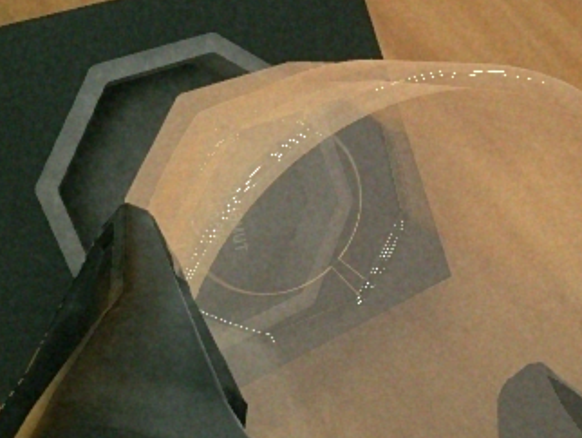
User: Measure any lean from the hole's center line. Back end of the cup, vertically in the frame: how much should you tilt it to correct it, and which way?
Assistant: 15°, up
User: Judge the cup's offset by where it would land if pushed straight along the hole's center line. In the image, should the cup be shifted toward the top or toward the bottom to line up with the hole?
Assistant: Toward the top
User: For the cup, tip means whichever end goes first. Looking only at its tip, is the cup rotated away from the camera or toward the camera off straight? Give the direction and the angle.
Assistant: Away from the camera, 6°
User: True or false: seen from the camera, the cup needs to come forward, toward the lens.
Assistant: True
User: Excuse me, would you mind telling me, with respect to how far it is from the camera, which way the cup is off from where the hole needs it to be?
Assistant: Too far from the camera
